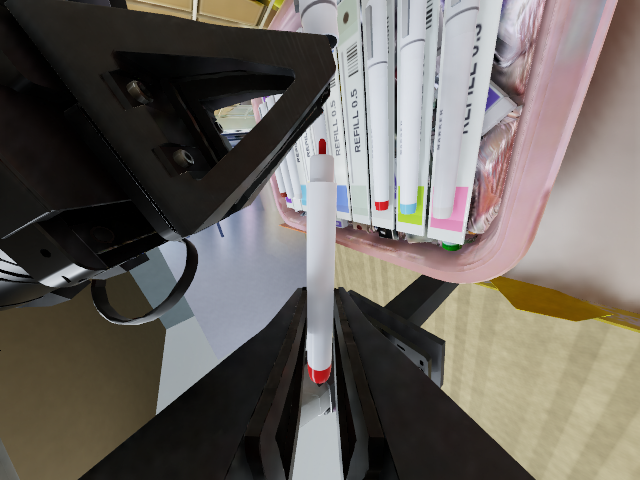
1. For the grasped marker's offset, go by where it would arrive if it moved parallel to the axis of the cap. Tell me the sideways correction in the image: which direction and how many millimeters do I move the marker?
Right, 5 mm
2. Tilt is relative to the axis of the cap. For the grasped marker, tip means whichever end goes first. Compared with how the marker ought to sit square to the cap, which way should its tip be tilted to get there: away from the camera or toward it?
Toward it
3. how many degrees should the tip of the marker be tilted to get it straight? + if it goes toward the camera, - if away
+9.2°
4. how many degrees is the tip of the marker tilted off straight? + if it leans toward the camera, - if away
-9.2°
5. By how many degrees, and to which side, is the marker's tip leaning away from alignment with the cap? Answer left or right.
9.9 degrees, right
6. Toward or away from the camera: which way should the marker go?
Away from the camera
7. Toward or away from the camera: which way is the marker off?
Toward the camera
